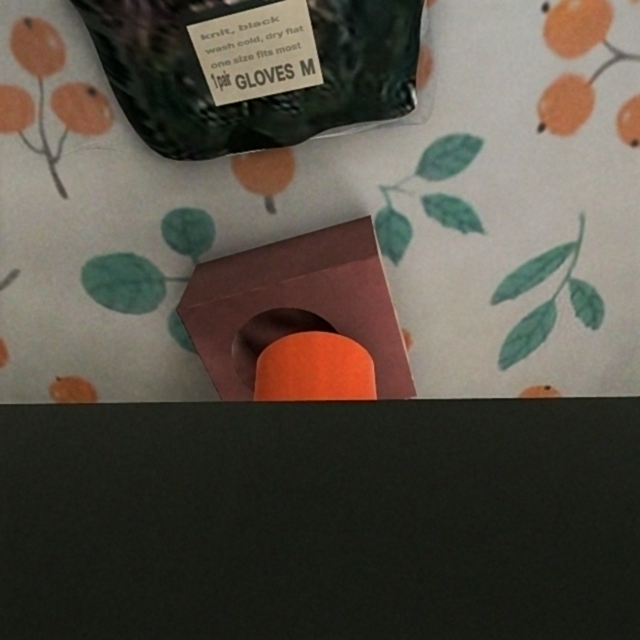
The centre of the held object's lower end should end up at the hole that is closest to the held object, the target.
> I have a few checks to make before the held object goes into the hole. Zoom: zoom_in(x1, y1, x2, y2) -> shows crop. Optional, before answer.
zoom_in(170, 220, 460, 510)
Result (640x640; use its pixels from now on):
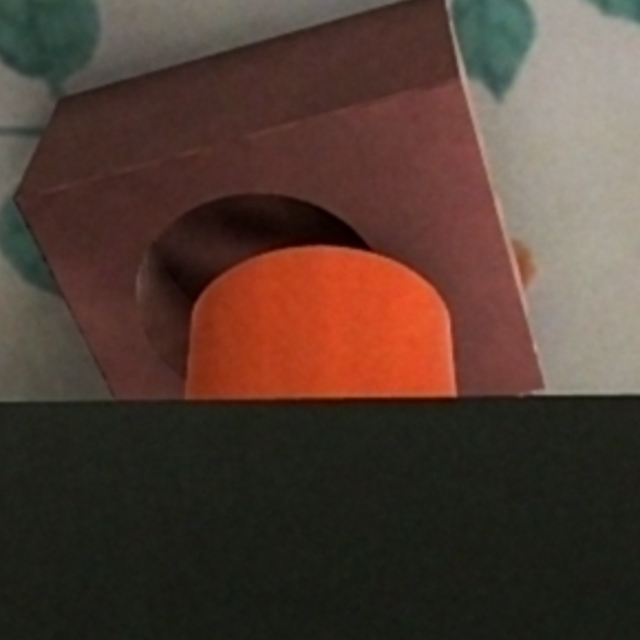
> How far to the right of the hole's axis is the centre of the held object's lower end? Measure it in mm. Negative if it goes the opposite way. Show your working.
Leading end at (321, 326), hole at (263, 305)
Gap along the axis ≈ 9.1 mm
Pushed straight in, it lands at (322, 295)
Its miss has a component of 58.1 px right
Scale that way ≈ 5.66 px/mm
Offset = 58.1 / 5.66 = 10.3 mm
So: 10.3
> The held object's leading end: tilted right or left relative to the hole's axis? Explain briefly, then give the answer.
Leading end at (321, 326)
10 mm back along its center line: (321, 375)
If it were straight, that would be at (320, 362)
The difference has a component of 2.0 px right
At about 6.11 px/mm, that's 2.0 / 6.11 = 0.3 mm
Its rear end leans asin(0.3 / 10) = 2° that way, so its leading end points left
So: left
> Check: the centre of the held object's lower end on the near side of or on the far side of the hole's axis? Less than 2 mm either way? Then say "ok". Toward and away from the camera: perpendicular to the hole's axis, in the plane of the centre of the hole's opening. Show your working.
Leading end at (321, 326), hole at (263, 305)
Gap along the axis ≈ 9.1 mm
Pushed straight in, it lands at (322, 295)
Its miss has a component of 13.2 px to the near side
Scale that way ≈ 4.65 px/mm
Offset = 13.2 / 4.65 = 2.8 mm
So: near side
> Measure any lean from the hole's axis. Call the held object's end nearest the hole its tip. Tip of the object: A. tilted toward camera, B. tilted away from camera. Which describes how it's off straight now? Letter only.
A
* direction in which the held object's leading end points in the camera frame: [0.00, -0.76, 0.65]
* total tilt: 18°
